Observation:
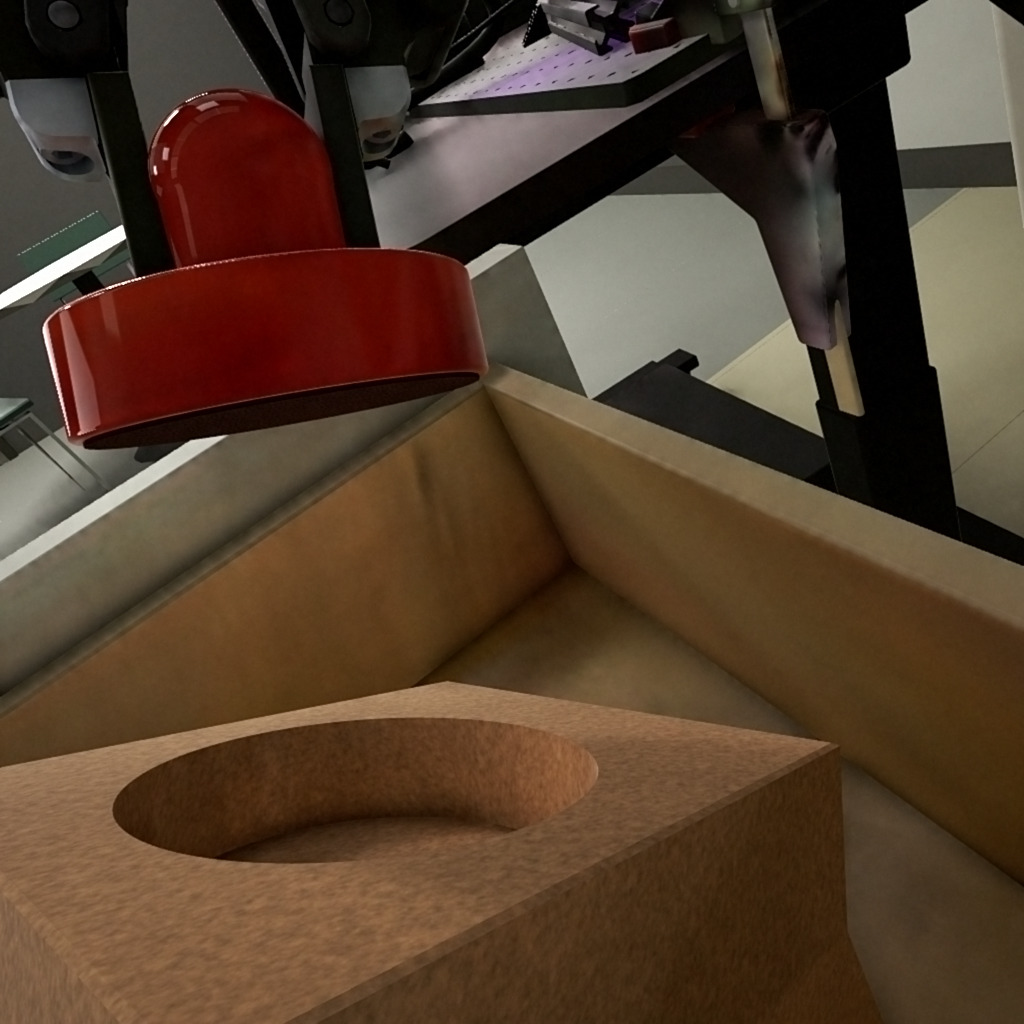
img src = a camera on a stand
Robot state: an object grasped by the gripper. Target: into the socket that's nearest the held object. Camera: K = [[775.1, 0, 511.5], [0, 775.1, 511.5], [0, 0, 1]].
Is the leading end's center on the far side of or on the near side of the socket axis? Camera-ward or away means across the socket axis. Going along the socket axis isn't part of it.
Far side

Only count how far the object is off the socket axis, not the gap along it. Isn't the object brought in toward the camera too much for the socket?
No

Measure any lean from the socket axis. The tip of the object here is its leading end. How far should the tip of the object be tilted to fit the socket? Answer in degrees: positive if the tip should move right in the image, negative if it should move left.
-11°

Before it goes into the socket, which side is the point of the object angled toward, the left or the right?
It's angled toward the right.

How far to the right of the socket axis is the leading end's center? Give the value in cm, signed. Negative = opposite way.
-1.19

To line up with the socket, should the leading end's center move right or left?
Right

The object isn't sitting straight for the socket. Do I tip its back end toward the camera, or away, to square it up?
Away
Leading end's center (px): [294, 414]
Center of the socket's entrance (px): [368, 769]
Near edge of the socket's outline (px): [384, 858]
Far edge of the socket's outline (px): [360, 719]
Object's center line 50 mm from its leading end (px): [234, 139]
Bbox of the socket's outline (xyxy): [112, 717, 596, 863]
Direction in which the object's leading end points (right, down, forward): [0.19, 0.98, 0.11]
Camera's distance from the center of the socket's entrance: 13.7 cm
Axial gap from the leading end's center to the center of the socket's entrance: 6.20 cm
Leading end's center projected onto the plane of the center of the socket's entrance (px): [298, 748]
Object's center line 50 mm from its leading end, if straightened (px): [290, 152]
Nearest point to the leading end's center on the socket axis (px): [362, 397]
